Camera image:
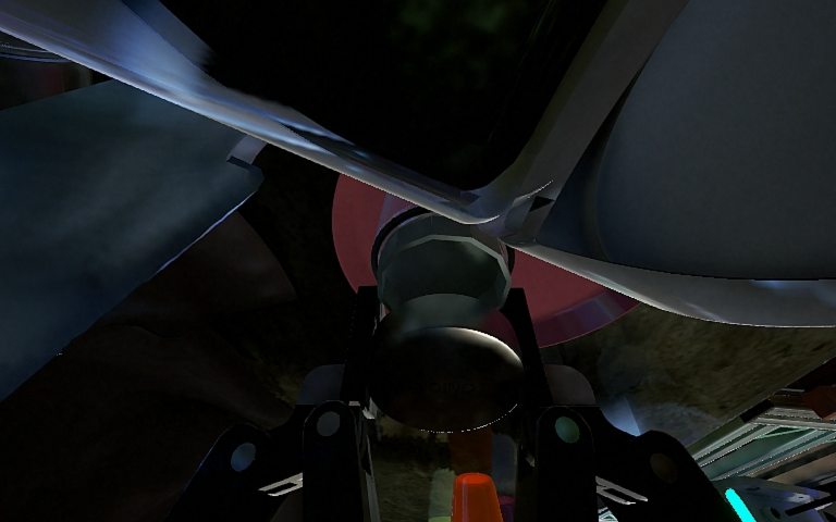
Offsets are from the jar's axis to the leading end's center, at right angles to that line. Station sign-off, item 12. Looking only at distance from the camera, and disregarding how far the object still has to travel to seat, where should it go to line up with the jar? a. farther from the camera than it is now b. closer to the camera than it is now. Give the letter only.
b
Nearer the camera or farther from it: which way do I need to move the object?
Nearer the camera.
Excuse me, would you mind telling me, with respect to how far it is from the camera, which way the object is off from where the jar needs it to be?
Too far from the camera
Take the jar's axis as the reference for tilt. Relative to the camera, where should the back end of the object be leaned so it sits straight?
Away from the camera
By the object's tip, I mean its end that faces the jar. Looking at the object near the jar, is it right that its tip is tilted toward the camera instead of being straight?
No
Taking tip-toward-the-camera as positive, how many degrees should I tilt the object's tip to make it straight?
8.9 degrees
